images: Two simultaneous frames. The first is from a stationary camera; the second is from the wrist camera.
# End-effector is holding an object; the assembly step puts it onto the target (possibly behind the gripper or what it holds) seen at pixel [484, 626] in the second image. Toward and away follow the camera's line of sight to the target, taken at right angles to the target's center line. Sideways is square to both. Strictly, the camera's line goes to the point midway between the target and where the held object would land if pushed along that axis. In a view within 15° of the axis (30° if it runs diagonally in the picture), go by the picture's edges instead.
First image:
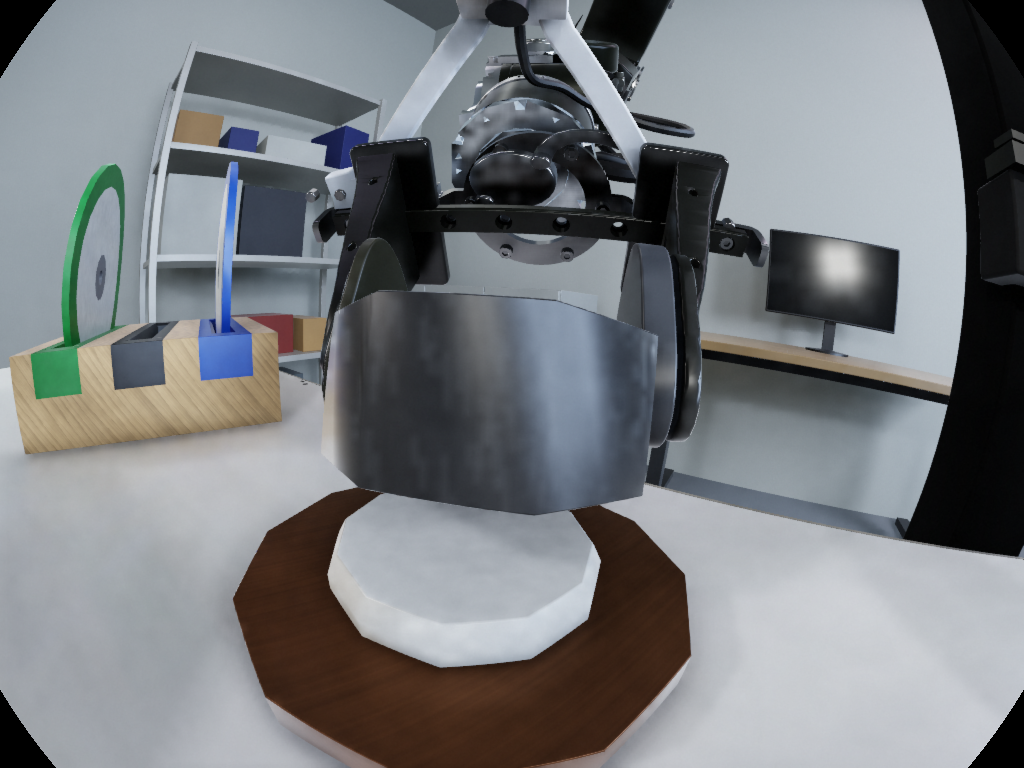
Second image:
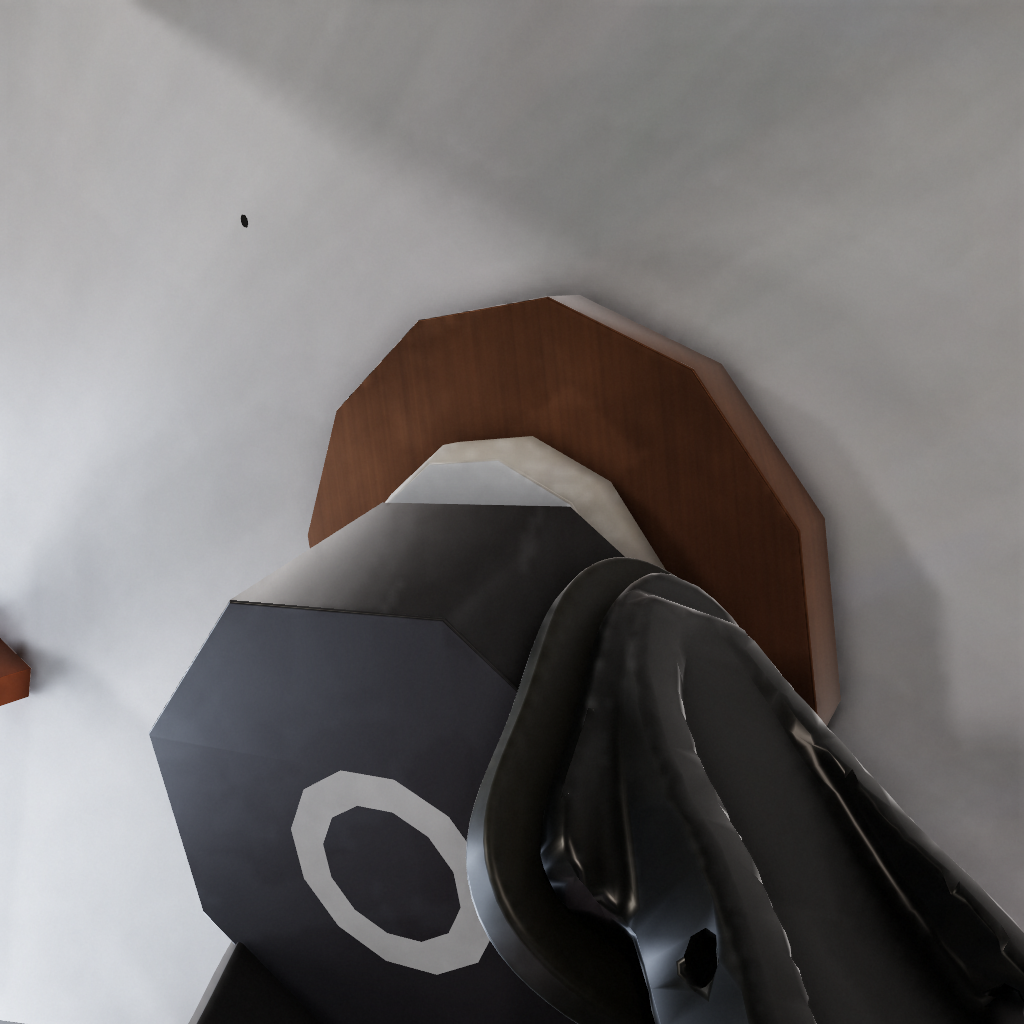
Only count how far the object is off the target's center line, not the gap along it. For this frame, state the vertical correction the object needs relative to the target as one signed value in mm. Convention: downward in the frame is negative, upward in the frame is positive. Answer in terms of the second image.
+13.3 mm

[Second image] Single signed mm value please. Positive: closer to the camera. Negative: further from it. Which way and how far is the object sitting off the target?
3.5

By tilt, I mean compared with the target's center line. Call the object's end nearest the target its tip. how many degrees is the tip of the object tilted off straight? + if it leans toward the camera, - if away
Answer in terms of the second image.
-3°

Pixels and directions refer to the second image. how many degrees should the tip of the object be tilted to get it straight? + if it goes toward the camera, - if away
+3°

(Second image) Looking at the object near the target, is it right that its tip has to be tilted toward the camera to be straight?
Yes

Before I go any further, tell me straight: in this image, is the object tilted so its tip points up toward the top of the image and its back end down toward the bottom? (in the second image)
Yes

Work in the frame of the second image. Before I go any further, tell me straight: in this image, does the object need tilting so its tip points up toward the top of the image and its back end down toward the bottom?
No

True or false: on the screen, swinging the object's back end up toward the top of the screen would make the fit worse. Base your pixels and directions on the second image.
False
